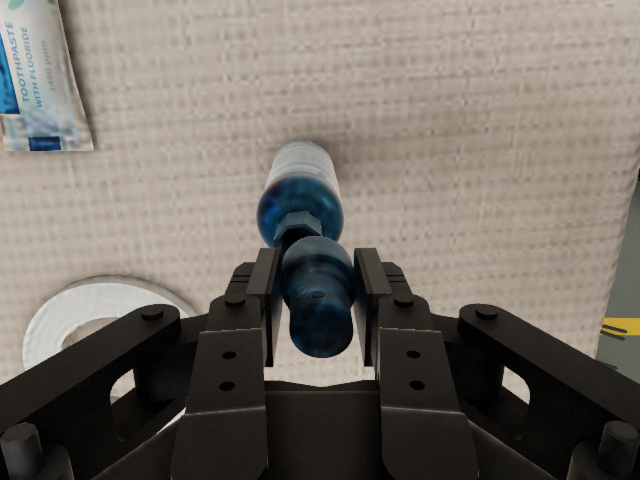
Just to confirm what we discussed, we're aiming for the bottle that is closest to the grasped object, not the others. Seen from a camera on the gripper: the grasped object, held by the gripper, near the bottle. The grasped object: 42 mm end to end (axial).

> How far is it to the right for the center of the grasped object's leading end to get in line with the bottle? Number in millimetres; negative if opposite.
-7.0
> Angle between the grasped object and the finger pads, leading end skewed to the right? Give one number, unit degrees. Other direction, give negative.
0
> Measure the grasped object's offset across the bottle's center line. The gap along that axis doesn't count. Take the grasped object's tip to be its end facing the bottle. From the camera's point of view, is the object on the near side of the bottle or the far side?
The far side.
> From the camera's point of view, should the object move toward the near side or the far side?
Toward the near side.
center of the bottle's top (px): (298, 247)
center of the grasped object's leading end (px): (317, 267)
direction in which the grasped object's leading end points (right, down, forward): [-0.01, -0.35, 0.93]
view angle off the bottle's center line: 21°
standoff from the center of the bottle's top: 14.1 mm
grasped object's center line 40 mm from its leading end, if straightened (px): (318, 326)
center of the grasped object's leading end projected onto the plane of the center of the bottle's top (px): (317, 252)
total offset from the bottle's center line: 7.3 mm
